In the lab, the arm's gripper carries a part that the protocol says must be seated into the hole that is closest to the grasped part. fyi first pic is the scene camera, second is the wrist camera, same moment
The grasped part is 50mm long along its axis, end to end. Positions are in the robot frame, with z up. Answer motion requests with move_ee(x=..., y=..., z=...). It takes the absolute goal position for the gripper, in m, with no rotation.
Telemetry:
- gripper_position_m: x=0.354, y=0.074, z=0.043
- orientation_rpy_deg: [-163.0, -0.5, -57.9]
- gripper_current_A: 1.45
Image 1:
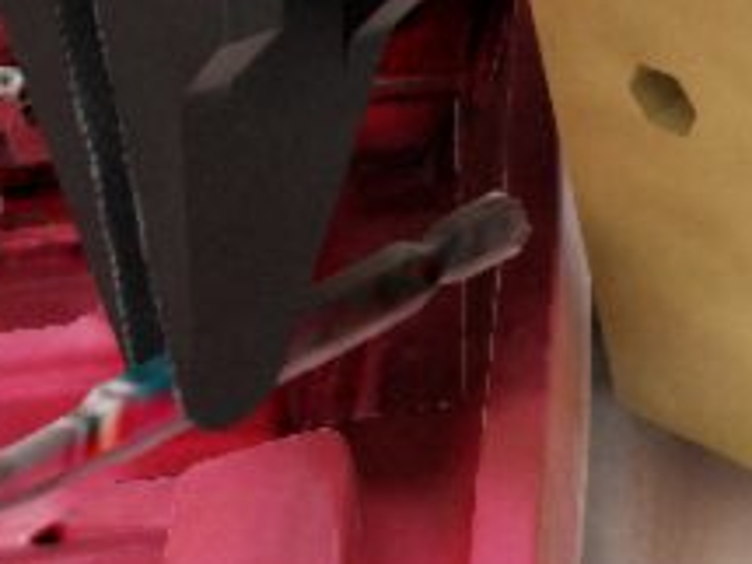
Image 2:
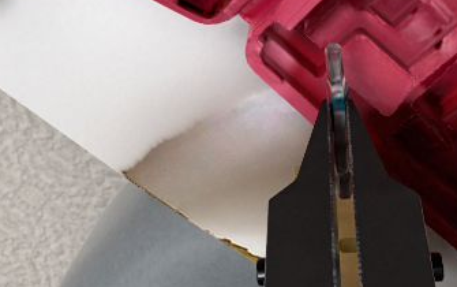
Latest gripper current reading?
1.45 A
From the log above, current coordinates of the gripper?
x=0.354, y=0.074, z=0.043
